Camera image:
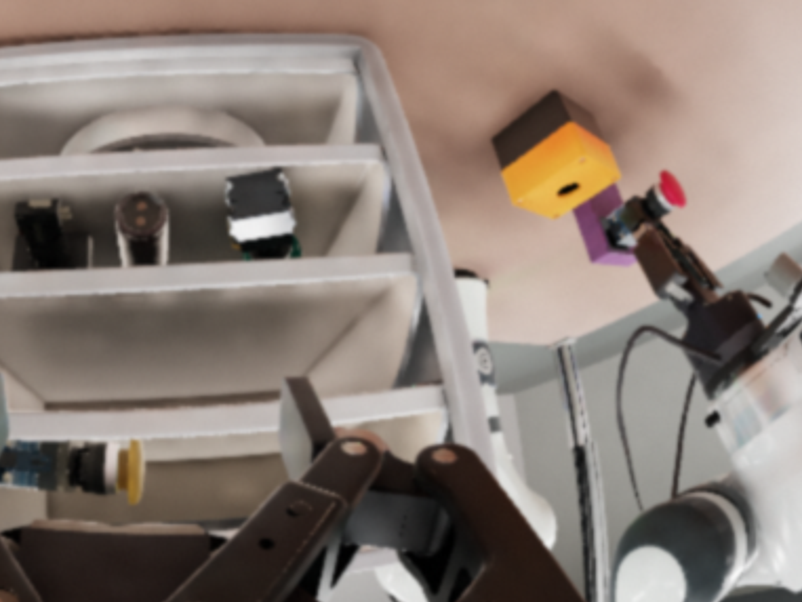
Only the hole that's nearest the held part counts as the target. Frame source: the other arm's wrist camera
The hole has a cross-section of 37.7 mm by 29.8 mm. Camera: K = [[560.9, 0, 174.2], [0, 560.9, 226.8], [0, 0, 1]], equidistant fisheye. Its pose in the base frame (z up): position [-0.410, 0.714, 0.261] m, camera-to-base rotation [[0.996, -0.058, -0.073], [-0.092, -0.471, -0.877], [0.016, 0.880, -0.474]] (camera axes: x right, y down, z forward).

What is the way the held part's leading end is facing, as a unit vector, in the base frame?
[-0.34, -0.94, 0.08]
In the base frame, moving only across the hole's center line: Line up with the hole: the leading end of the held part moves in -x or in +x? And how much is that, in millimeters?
Hard to tell from this view: probably between 15 mm -x and 5 mm +x. I'd look again from closer, or from another side.
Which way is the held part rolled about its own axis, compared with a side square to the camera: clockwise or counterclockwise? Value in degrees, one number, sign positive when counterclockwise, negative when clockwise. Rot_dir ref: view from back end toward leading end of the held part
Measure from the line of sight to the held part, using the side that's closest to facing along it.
-21
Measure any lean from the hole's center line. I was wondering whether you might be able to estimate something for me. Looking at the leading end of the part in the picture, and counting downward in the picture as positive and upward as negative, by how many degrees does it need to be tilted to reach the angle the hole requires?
-5°
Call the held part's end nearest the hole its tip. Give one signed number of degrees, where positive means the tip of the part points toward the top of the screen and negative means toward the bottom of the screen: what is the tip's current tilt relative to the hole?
-5
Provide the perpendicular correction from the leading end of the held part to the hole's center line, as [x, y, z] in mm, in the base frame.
[-4.2, 1.6, 0.1]
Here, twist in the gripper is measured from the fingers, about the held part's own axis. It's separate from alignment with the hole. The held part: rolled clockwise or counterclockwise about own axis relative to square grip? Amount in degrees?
Counterclockwise, 2 deg
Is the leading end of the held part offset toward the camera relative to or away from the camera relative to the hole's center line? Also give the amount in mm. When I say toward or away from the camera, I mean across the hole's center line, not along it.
Hard to tell from this view: probably between 0 mm and 22 mm away. A closer look or another angle would help.
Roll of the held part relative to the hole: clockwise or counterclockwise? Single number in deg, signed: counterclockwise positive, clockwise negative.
-1
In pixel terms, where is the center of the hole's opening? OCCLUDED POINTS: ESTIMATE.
[614, 234]
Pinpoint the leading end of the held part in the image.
[618, 233]
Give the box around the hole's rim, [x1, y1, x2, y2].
[600, 218, 628, 249]
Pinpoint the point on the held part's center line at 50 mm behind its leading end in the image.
[654, 204]
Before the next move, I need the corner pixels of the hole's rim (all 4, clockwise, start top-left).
[600, 218], [618, 222], [628, 249], [610, 246]
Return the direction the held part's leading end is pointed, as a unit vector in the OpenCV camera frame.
[-0.25, 0.53, 0.81]
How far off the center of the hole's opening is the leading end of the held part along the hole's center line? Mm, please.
2 mm
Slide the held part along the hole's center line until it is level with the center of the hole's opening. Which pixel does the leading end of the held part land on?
[616, 234]
